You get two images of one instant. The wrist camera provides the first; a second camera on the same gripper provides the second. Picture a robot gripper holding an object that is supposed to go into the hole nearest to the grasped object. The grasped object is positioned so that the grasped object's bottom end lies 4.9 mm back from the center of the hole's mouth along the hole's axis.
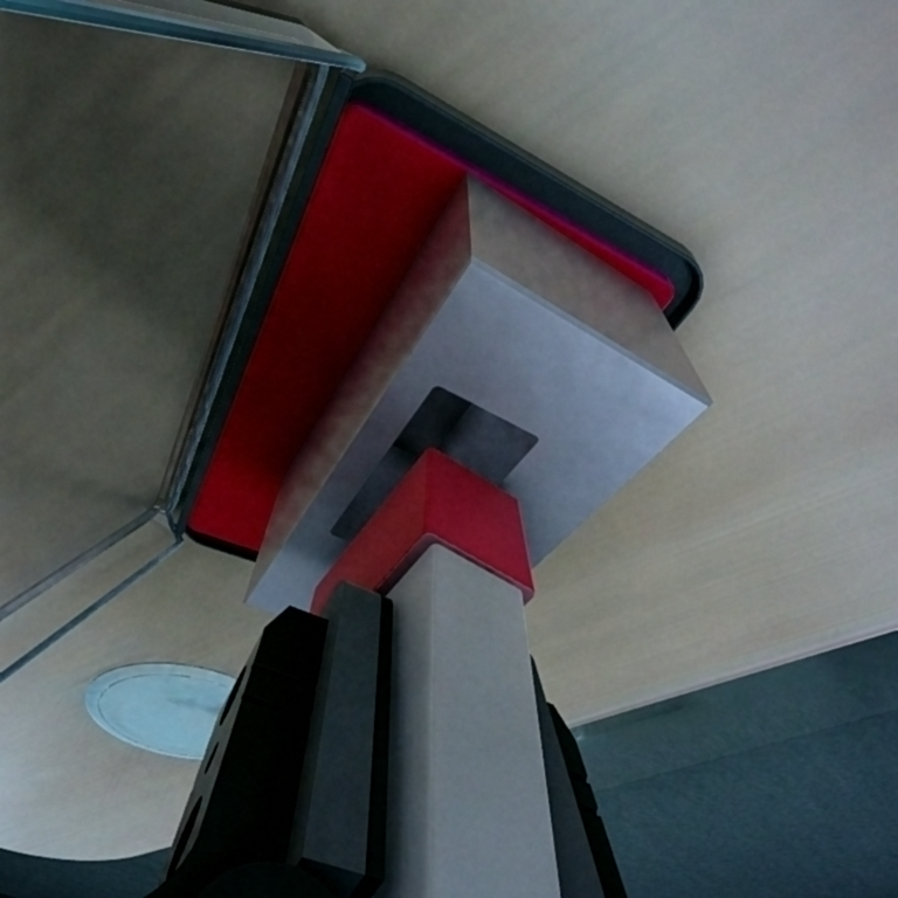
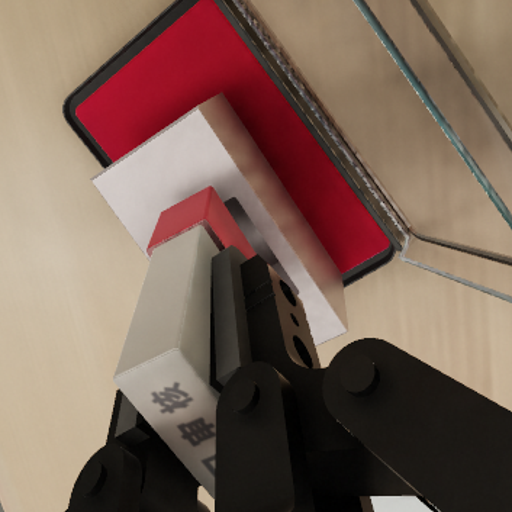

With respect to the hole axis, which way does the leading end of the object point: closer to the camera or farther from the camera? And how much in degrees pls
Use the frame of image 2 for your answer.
2° closer
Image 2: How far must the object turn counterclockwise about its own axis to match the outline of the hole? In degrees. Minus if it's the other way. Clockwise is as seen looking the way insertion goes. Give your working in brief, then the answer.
Across its leading end, its midline runs from [191, 259] to [243, 233]
Matched to the hole, that would run from [193, 260] to [242, 231]
So it's rolled about 4° clockwise
Answer: 4
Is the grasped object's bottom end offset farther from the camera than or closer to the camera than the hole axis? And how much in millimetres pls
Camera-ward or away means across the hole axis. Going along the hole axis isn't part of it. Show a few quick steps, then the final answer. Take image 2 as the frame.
Image 2: leading end at [217, 246], hole at [242, 259]
Image 1: leading end at [412, 546], hole at [427, 489]
Let g be the gap along the axis, d the offset away from image 2's camera, and s the offset to the right in image 2
s ≈ -8.8 mm
In image 2 it looks -1.2 mm out along the axis: 0.47 g + 0.88 d + 0.06 s = -1.2
In image 1 it looks 10.1 mm out along the axis: 0.68 g - 0.1 d - 0.72 s = 10.1
Solving: g = 5.0 mm, d = -3.4 mm
Answer: 3.4 mm closer
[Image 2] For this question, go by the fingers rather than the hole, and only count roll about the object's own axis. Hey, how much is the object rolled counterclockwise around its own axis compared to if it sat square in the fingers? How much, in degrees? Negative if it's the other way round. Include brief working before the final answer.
Across its leading end, its midline runs from [191, 259] to [243, 233]
Square in the fingers, that would run from [193, 261] to [241, 230]
So it's rolled about 7° clockwise
Answer: -7
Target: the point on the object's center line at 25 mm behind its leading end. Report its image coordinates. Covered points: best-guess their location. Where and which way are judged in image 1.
[404, 662]
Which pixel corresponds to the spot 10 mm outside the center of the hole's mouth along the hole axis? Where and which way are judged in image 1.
[425, 532]
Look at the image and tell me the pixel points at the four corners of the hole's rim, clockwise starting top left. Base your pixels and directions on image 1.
[435, 384], [541, 438], [421, 570], [328, 533]
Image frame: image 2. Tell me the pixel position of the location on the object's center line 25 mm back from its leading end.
[211, 295]
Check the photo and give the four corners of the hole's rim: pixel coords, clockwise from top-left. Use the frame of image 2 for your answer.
[184, 225], [234, 195], [300, 293], [249, 318]
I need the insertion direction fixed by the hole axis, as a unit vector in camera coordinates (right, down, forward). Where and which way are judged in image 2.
[0.17, -0.26, 0.95]
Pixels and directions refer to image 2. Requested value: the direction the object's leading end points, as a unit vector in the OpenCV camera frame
[0.03, -0.34, 0.94]
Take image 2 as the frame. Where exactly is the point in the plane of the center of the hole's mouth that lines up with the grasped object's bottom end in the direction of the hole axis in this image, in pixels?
[220, 239]
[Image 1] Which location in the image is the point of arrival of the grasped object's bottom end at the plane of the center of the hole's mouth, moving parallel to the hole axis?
[413, 526]
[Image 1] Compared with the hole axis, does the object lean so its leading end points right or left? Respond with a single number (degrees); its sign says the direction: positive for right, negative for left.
0
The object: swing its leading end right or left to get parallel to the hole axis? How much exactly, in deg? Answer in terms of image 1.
0°
